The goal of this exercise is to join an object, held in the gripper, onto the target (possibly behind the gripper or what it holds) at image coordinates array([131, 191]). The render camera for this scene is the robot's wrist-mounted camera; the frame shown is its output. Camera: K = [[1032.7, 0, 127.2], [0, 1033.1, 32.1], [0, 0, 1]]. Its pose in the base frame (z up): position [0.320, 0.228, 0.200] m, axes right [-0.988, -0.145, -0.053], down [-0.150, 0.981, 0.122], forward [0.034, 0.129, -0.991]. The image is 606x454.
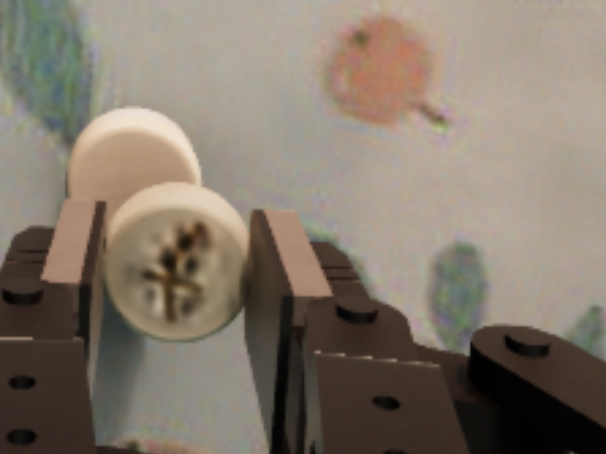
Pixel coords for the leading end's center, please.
(176, 250)

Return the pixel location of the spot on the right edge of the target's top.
(199, 197)

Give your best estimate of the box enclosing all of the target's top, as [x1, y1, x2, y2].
[65, 125, 198, 254]

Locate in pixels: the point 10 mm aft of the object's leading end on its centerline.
(177, 274)

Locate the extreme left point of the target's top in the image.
(65, 184)

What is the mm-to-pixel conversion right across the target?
5.6

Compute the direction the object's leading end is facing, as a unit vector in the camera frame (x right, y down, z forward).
[0.04, -0.17, 0.98]

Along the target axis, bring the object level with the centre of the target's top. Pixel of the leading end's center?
(176, 223)

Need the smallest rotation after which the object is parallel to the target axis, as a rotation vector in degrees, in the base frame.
[3, 1, 0]

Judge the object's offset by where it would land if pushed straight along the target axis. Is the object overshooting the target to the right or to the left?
right

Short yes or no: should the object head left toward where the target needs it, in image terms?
Yes

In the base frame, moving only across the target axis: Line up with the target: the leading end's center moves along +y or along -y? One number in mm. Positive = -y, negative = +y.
+4.6

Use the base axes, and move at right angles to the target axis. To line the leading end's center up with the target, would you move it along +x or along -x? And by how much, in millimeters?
+x, 8.8 mm

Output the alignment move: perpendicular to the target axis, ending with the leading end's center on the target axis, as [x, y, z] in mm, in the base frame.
[8.8, -4.6, 0.0]

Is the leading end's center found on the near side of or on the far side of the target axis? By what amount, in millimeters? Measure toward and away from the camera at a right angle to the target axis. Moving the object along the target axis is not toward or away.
Far side, 5.1 mm
